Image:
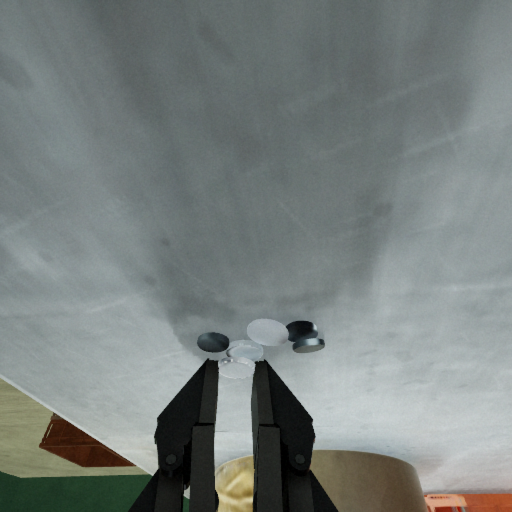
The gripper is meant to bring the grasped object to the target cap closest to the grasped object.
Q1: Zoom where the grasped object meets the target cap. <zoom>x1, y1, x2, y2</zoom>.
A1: <zoom>180, 320, 280, 420</zoom>
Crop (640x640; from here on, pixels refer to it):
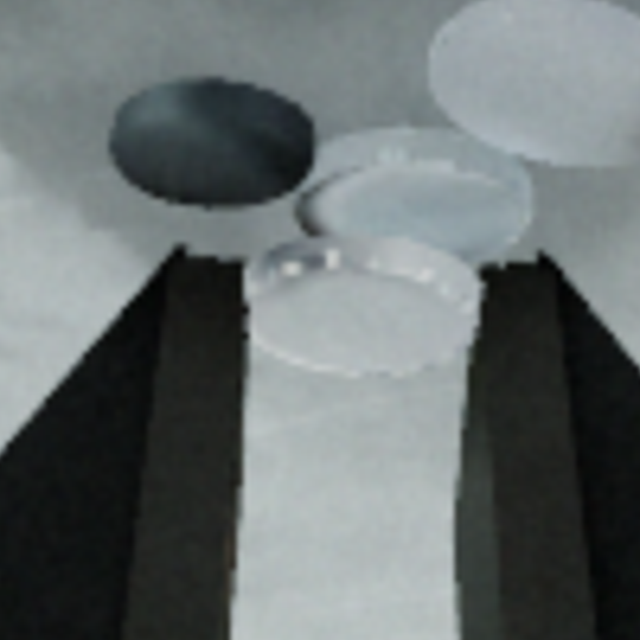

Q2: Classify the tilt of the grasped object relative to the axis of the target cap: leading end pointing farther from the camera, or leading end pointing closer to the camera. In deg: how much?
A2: 0°

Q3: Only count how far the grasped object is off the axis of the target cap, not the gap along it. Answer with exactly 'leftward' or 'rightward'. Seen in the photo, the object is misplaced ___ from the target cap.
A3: leftward

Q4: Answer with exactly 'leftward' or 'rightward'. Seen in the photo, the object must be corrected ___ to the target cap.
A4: rightward

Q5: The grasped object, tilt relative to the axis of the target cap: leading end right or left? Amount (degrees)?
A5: right, 1°

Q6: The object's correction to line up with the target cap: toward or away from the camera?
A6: Toward

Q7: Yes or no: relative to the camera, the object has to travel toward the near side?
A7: Yes

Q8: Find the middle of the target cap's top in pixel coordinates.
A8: (411, 219)

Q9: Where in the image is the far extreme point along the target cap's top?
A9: (408, 276)

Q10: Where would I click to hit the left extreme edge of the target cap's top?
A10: (289, 215)

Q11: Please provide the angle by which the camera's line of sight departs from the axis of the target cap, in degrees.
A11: 63°

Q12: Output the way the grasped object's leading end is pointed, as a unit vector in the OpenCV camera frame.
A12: [0.03, -0.71, 0.70]

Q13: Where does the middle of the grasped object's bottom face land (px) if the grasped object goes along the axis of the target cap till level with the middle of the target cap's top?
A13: (366, 229)
